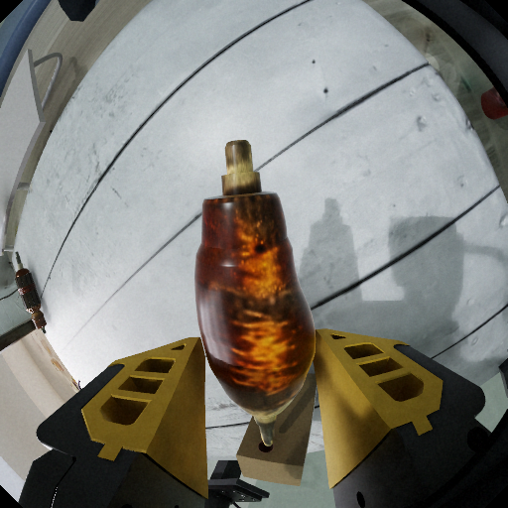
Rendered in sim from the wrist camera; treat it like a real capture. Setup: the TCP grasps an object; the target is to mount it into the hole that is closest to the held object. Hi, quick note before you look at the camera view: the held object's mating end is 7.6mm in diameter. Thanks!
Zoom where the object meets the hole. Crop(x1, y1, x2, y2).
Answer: crop(210, 390, 310, 490)
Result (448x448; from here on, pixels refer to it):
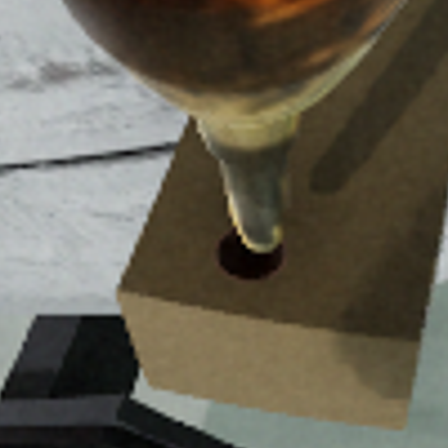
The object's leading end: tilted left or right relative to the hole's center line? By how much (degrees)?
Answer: Right, 1°
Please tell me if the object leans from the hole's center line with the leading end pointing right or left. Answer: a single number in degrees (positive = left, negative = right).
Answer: -1
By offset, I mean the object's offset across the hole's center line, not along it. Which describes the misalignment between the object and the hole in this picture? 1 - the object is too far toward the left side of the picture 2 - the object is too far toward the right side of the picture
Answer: 2
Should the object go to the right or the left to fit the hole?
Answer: It should go to the left.
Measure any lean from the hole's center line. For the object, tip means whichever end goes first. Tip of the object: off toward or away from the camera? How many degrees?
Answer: Away, 3°
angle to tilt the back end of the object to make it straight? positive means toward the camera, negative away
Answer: -3°
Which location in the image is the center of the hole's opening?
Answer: x=250, y=252
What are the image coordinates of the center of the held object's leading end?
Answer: x=263, y=236
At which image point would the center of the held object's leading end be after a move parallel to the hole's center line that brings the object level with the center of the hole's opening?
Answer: x=264, y=251
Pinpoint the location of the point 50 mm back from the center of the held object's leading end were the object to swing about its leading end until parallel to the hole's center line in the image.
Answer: x=240, y=8
